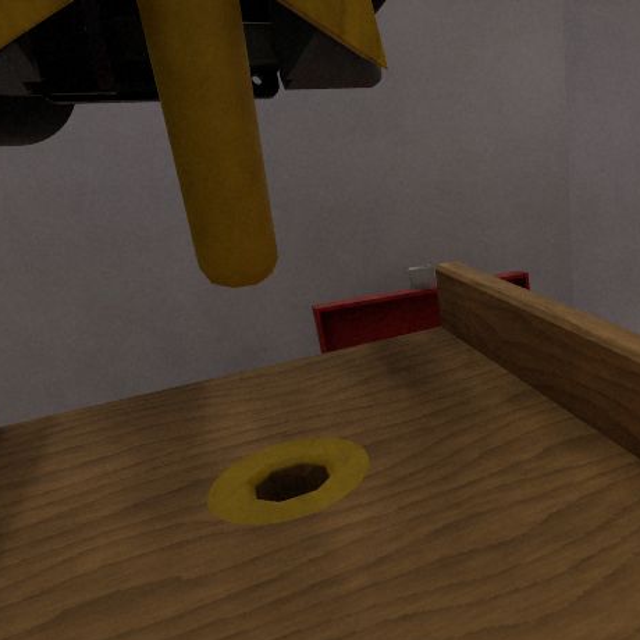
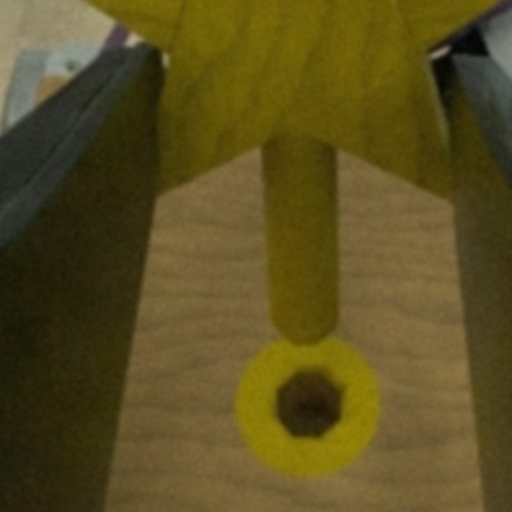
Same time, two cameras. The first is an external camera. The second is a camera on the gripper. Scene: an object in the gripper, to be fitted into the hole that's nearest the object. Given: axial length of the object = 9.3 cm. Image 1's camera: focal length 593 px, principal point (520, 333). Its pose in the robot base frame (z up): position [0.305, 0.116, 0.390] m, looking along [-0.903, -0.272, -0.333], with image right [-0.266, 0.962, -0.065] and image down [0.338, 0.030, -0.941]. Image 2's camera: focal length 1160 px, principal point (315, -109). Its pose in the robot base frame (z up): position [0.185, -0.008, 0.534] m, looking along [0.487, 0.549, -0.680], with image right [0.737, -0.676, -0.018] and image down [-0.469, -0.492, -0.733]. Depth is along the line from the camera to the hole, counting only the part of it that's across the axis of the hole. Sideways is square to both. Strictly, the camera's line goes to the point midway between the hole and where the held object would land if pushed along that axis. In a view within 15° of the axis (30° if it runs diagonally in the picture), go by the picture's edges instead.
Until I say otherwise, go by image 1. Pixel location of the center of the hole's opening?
(291, 476)
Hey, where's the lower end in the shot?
(241, 275)
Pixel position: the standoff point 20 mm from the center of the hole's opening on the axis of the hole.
(264, 357)
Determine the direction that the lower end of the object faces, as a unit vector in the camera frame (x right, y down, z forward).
[-0.08, 0.84, 0.53]
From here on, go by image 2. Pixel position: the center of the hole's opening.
(308, 401)
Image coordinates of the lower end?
(305, 325)
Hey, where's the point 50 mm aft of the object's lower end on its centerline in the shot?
(295, 43)
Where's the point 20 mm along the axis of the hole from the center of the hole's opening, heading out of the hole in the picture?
(305, 345)
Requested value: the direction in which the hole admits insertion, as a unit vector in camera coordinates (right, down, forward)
[0.02, 0.73, 0.68]
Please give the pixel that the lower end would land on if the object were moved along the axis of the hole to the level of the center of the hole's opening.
(310, 418)
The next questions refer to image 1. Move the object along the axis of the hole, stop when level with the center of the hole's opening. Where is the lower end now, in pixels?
(285, 469)
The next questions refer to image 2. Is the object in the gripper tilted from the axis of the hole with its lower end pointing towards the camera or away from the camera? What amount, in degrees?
towards, 15°
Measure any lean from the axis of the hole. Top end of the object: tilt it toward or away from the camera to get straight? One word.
toward
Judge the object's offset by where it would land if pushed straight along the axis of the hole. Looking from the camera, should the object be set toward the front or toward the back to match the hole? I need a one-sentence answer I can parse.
It should be set toward the back.
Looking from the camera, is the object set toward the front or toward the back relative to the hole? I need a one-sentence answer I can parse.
It is set toward the front.
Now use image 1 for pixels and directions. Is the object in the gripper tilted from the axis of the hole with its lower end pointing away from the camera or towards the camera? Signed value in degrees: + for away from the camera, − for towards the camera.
15
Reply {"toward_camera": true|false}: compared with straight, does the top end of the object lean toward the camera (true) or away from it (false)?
{"toward_camera": true}
